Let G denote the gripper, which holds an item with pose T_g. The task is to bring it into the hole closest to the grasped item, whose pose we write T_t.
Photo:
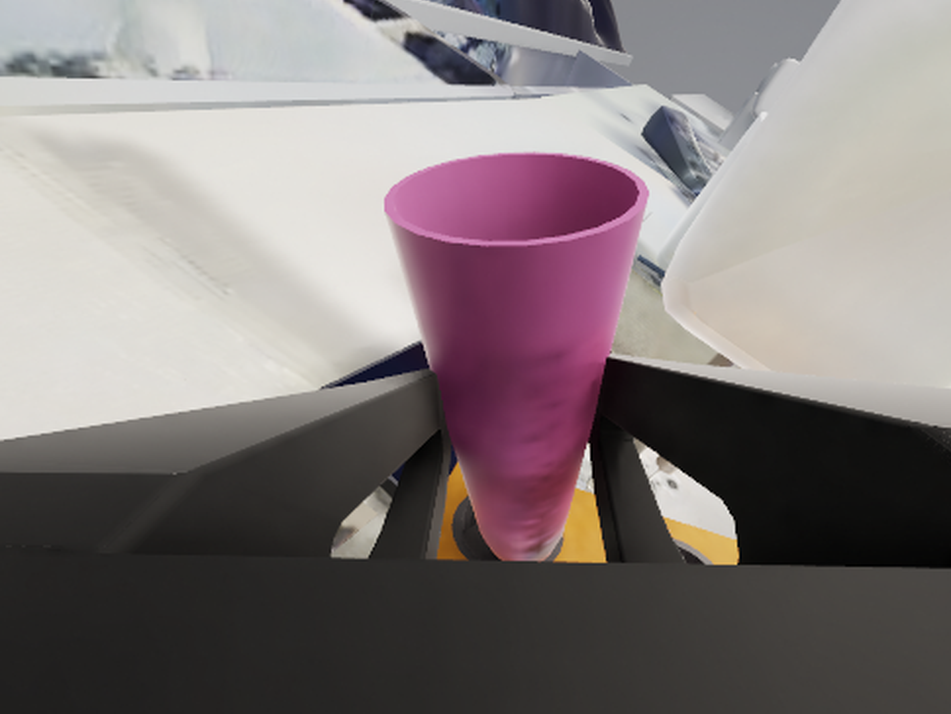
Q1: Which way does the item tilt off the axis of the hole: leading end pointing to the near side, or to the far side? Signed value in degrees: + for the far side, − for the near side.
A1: 5.9
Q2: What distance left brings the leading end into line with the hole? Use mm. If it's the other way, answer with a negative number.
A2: 3.9
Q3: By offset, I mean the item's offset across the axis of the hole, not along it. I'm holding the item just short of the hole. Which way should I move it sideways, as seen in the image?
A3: Left.
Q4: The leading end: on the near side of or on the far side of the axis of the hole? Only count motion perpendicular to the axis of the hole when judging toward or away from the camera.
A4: near side
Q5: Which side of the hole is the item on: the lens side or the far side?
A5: the lens side
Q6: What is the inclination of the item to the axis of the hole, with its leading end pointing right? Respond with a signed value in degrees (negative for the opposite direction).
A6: 7.4
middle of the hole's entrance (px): (508, 527)
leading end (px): (522, 535)
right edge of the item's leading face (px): (557, 540)
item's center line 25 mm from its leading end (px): (521, 469)
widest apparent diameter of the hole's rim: 97 px
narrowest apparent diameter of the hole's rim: 77 px
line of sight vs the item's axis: 33.3 deg
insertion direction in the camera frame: [-0.10, 0.80, 0.59]
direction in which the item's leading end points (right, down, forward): [0.04, 0.76, 0.65]
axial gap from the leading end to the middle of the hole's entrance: 3.9 mm
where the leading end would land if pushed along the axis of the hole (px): (520, 545)
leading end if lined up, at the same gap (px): (509, 517)
